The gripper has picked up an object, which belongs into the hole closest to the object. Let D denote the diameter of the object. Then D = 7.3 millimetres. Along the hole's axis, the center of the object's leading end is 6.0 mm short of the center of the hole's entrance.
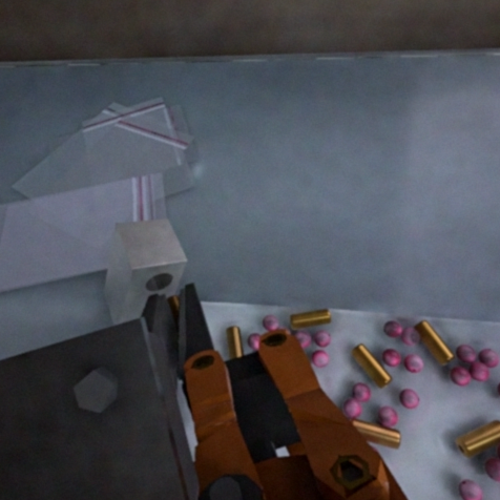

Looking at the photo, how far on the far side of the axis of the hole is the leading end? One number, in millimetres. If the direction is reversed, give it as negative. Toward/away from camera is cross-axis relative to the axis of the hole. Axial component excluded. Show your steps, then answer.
Leading end at x=171, y=299, hole at x=159, y=282
Gap along the axis ≈ 6.0 mm
Pushed straight in, it lands at x=167, y=288
Its miss has a component of 9.0 px away from the camera
Scale that way ≈ 1.13 px/mm
Offset = 9.0 / 1.13 = 8.0 mm
Final answer: 8.0
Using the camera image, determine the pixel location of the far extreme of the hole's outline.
x=162, y=289
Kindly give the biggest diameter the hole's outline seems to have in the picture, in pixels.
29
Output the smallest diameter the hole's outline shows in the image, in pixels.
15
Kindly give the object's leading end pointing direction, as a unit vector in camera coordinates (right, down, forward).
[-0.40, -0.71, 0.58]
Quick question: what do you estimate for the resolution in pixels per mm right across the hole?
2.2
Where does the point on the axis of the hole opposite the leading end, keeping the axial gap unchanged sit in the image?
x=163, y=292
